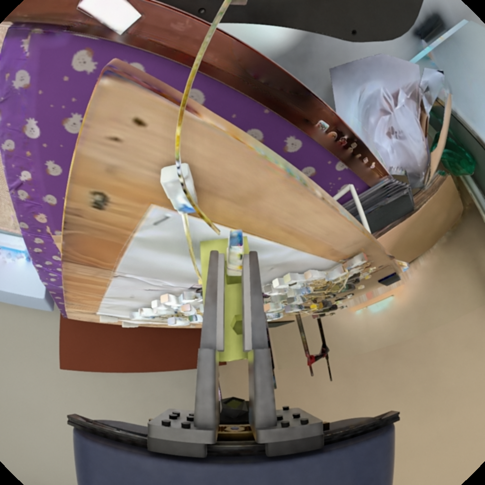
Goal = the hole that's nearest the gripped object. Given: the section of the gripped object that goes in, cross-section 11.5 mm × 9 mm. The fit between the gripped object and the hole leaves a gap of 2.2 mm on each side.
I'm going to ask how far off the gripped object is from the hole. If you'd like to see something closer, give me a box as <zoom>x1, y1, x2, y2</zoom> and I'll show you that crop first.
<zoom>180, 200, 280, 300</zoom>
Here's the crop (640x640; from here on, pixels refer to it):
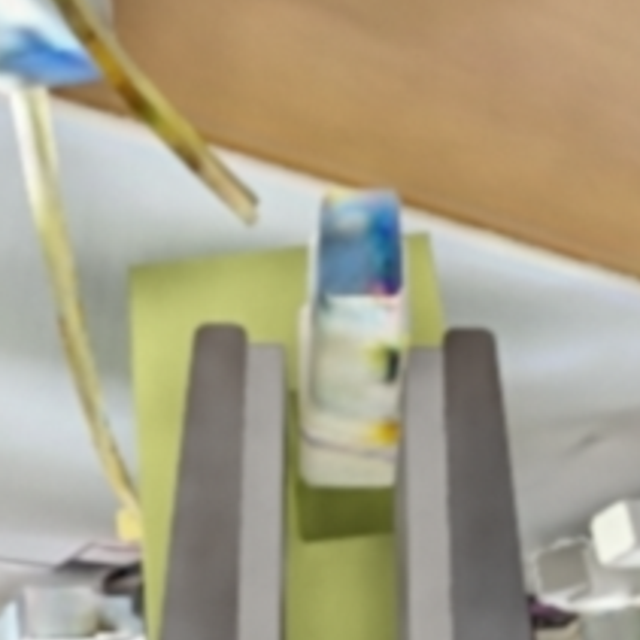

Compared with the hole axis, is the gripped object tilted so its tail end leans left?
no

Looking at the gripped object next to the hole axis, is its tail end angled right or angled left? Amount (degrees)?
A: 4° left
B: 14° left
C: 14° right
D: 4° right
D

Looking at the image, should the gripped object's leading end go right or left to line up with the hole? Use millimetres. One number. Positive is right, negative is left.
+0.1

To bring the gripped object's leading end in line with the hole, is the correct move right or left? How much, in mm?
0.1 mm right

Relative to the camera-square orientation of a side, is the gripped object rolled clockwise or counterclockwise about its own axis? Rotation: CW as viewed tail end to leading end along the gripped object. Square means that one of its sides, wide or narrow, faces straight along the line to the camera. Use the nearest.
counterclockwise

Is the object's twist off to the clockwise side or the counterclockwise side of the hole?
clockwise

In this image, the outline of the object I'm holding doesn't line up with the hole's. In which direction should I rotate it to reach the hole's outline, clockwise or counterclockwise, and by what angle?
Counterclockwise, 5°.

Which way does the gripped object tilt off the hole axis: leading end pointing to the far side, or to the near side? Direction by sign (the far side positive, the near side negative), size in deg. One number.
-4

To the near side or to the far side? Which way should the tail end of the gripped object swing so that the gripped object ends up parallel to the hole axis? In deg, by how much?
4° to the near side

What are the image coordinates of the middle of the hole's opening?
[352, 458]

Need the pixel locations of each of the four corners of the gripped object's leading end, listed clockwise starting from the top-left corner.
[298, 377], [395, 377], [399, 488], [299, 488]

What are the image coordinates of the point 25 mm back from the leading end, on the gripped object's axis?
[358, 283]

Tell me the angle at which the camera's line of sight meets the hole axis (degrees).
21

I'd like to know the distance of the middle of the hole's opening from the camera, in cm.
13.8 cm

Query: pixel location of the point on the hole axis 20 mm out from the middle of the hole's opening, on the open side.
[343, 371]

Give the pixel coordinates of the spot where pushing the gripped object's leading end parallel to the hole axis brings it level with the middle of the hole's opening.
[351, 458]
